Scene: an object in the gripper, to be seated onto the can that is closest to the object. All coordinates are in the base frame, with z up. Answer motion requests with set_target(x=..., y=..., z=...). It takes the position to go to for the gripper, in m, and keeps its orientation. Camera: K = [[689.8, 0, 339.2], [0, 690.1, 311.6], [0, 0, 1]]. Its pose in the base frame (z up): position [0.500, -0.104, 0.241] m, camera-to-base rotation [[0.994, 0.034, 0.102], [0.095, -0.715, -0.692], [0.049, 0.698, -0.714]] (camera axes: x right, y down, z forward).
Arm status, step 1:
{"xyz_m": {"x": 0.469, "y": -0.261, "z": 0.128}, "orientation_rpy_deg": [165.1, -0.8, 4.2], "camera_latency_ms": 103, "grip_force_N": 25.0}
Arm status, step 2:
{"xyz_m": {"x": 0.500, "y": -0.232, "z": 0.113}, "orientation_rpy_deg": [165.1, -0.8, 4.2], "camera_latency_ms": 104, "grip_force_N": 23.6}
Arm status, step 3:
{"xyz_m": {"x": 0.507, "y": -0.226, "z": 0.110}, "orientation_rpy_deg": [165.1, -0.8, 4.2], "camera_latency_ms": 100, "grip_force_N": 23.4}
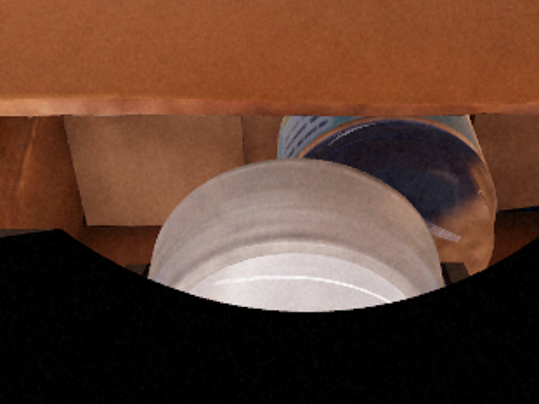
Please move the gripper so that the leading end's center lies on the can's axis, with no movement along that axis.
set_target(x=0.536, y=-0.240, z=0.110)
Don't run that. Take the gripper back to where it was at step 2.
set_target(x=0.500, y=-0.232, z=0.113)
